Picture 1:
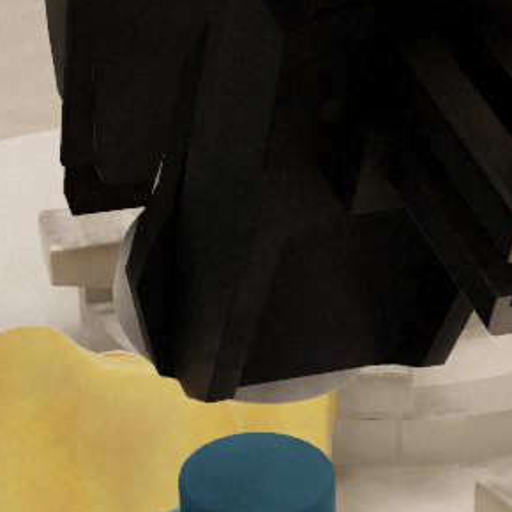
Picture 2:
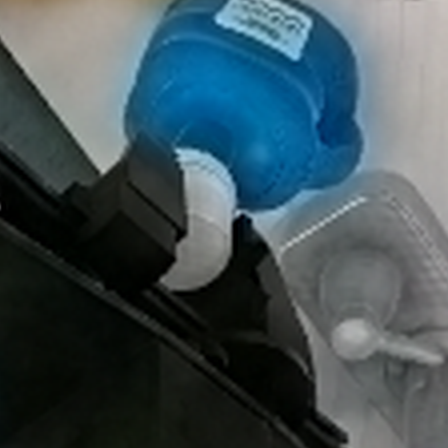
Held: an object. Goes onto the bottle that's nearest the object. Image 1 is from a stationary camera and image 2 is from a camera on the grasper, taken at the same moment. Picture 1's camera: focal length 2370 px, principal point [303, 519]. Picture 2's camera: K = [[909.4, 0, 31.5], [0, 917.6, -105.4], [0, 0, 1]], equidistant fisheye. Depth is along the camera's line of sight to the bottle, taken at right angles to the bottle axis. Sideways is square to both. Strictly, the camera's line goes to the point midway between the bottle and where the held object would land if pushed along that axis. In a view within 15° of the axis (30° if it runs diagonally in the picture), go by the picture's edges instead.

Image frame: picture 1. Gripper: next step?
Swing the object's rear end 12 degrees left and 11 degrees to the far side, pivoting on its leading end. Then push it straight on.
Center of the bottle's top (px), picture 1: [257, 472]
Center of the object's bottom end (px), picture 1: [245, 313]
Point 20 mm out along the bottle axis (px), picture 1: [250, 294]
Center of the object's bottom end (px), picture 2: [179, 196]
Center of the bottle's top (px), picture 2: [197, 164]
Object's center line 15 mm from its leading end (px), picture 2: [182, 231]
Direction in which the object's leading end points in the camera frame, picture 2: [0.11, -0.18, 0.98]
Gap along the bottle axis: 18.4 mm
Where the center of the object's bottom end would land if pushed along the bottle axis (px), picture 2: [196, 167]
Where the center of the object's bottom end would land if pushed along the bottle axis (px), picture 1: [251, 477]
